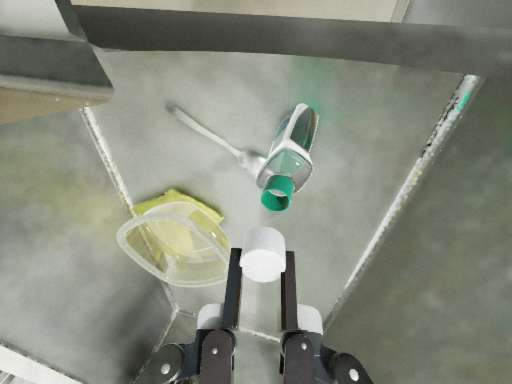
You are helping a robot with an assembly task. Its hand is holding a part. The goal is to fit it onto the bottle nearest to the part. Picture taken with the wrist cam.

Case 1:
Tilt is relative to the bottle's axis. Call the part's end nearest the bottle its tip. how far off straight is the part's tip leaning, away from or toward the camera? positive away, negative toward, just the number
+12°

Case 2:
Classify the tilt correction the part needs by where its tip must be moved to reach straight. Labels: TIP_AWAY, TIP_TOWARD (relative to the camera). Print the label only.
TIP_TOWARD

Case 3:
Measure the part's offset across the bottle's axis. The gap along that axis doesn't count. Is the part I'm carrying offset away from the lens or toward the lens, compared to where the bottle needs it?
It's offset away from the lens.

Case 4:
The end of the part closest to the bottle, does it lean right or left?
It leans left.

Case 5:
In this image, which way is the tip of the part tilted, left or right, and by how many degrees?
Left, 7 degrees
